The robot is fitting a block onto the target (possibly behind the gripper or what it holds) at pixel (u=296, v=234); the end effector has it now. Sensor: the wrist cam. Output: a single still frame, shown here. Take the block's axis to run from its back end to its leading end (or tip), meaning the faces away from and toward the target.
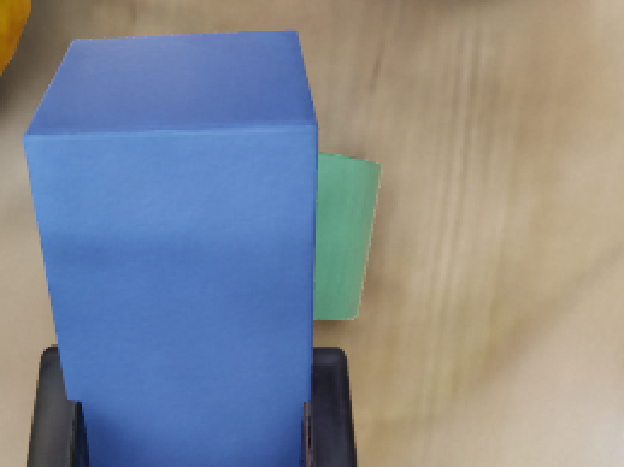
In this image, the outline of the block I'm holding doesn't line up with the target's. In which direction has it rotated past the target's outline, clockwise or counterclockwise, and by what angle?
Counterclockwise, 10°.
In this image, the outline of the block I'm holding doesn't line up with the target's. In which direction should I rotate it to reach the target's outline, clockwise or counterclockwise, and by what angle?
Clockwise, 10°.
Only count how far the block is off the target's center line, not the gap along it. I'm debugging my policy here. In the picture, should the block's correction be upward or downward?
Downward
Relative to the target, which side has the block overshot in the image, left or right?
Left
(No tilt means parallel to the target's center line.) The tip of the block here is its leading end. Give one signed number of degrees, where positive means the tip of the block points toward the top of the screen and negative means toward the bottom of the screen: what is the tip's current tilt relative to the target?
27
